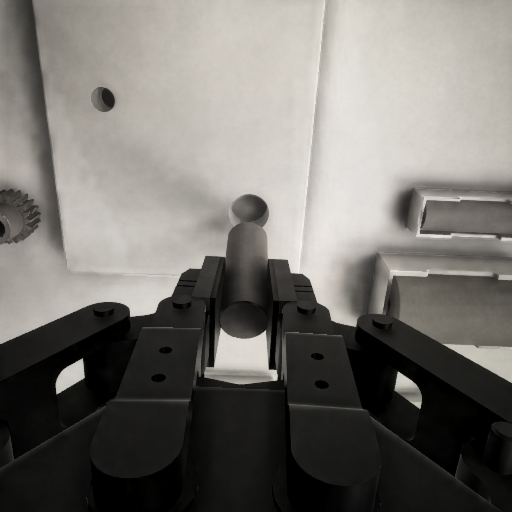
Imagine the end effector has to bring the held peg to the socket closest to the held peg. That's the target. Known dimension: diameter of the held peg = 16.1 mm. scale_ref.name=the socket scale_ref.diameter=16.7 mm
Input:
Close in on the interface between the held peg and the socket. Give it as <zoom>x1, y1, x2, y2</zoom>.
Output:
<zoom>130, 160, 360, 390</zoom>
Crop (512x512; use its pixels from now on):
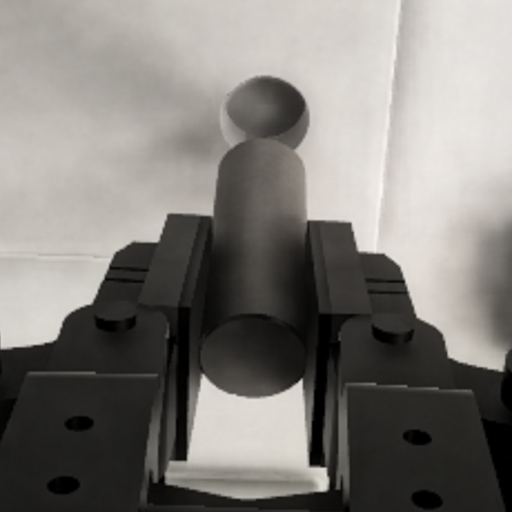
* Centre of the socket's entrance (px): (264, 119)
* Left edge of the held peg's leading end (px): (217, 174)
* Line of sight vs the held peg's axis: 32°
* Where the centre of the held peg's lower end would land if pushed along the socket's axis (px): (262, 149)
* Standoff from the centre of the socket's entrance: 1.4 cm
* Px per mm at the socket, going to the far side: 5.0
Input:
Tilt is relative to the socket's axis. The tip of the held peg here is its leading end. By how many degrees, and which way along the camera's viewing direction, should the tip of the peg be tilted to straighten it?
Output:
11° away from the camera
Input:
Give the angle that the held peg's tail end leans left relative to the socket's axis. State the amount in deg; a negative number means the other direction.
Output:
1
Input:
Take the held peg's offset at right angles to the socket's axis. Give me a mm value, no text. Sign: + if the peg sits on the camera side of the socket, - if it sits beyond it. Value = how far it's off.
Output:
-6
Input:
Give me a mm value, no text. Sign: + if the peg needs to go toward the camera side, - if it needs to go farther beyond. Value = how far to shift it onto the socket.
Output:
6
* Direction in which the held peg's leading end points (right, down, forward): [0.01, -0.56, 0.83]
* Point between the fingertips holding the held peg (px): (256, 293)
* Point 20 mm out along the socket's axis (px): (264, 155)
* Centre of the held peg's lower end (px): (262, 175)
